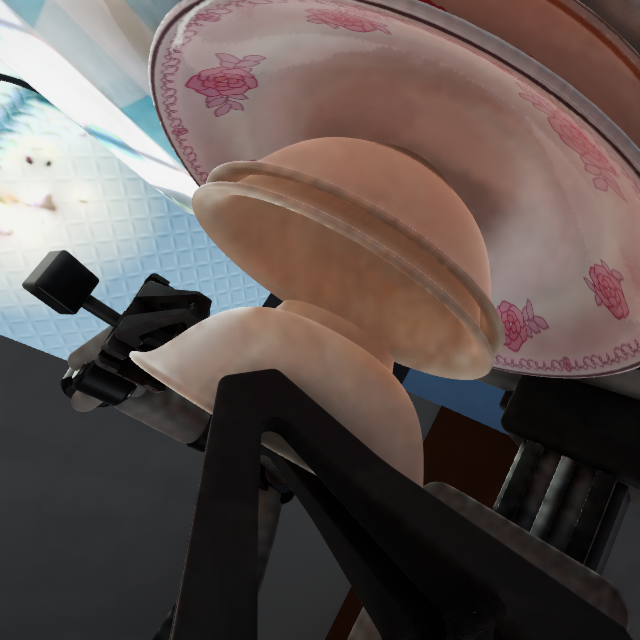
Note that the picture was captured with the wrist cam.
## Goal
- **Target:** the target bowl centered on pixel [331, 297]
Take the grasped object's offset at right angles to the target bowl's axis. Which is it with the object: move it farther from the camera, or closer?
Move it closer to the camera, 11 mm.
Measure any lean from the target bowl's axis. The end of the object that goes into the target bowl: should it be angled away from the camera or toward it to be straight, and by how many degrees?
Toward the camera, 4°
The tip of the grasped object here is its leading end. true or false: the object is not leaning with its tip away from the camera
false
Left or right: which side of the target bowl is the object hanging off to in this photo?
right
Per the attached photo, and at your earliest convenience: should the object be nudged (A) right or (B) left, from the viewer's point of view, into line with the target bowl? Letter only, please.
B
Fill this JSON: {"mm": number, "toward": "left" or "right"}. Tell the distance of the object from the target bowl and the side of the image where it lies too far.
{"mm": 9, "toward": "right"}
